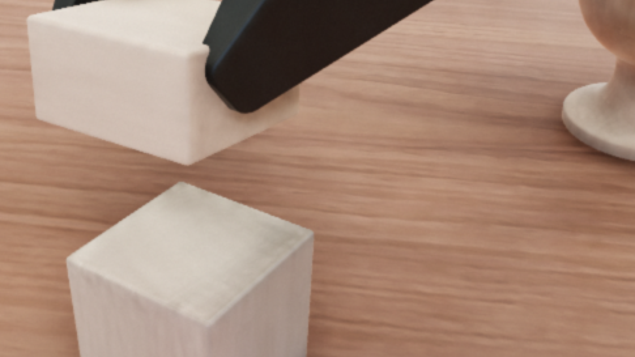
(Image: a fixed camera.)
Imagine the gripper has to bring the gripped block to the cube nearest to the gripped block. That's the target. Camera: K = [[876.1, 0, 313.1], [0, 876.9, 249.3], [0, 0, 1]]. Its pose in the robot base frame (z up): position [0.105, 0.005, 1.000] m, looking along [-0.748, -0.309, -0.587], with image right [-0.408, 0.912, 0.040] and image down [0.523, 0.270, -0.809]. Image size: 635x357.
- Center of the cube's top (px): (193, 242)
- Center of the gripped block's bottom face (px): (171, 117)
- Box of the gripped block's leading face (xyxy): [33, 78, 300, 168]
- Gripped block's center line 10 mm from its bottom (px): (170, 53)
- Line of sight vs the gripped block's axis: 71°
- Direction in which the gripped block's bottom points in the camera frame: [-0.06, 0.88, 0.46]
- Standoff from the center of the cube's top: 19.3 mm
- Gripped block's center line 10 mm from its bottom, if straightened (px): (167, 56)
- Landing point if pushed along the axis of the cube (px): (177, 221)

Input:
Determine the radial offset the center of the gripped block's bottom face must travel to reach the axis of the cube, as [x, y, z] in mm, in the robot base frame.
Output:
[4.0, 5.3, 0.0]

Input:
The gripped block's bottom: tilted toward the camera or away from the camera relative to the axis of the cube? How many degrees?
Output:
8° toward

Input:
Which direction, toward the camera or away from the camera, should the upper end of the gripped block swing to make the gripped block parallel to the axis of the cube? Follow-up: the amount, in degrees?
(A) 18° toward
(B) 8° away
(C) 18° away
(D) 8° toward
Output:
D

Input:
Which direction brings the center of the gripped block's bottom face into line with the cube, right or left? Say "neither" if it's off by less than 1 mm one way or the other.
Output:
Right

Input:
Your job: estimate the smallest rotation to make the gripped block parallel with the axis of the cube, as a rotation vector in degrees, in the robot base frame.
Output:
[-2, 8, 0]

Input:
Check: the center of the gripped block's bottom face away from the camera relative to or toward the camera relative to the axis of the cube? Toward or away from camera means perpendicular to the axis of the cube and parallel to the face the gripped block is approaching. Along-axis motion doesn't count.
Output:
Away

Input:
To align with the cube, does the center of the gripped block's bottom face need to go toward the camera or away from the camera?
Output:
Toward

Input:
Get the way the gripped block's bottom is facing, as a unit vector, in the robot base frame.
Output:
[0.14, 0.04, -0.99]

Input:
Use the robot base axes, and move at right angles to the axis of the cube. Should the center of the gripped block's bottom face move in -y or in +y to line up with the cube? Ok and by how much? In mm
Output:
5.3 mm +y

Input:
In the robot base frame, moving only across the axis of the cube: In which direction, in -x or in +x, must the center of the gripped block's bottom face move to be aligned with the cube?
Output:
+x

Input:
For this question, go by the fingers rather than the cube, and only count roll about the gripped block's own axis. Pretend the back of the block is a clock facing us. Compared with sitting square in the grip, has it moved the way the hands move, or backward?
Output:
It has moved backward, 10°.

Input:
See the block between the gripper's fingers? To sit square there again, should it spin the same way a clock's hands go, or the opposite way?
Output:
It should spin the same way as a clock's hands, by 10°.
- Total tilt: 8°
